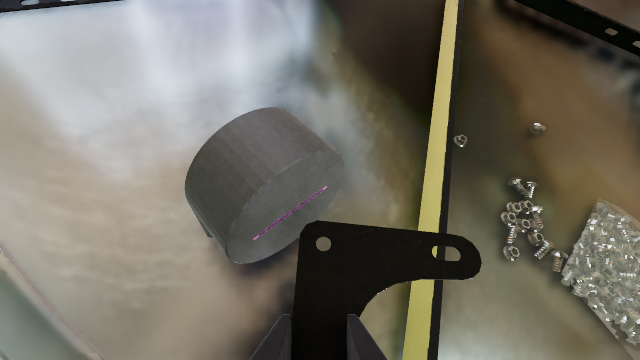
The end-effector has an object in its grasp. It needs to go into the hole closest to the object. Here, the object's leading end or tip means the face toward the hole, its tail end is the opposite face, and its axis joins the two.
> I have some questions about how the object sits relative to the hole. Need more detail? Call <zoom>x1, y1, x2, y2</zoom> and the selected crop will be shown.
<zoom>170, 70, 460, 360</zoom>
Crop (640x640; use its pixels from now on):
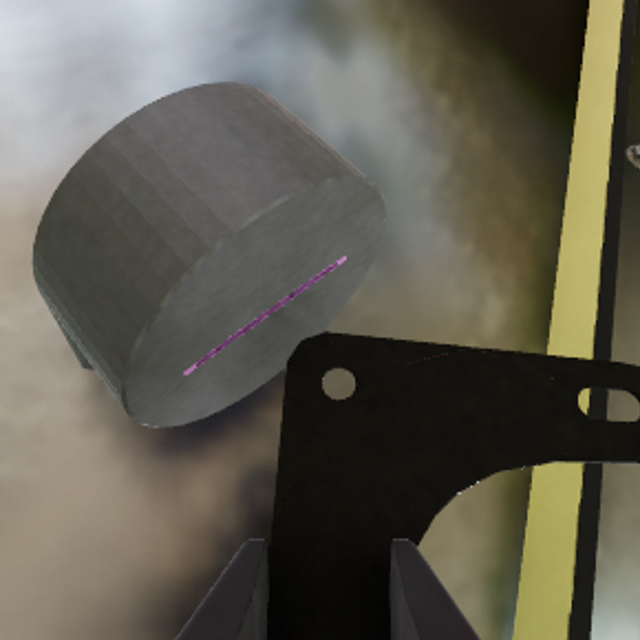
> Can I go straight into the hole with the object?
Yes. It's lined up and straight, so guide it straight in.
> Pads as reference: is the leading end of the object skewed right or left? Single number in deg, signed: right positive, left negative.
-41
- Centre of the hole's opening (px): [270, 311]
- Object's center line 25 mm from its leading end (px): [388, 438]
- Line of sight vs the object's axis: 71°
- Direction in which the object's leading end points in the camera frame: [-0.65, -0.64, 0.40]
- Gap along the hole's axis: 9 mm
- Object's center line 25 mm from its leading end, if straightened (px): [390, 436]
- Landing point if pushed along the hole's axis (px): [271, 309]
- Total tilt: 1°
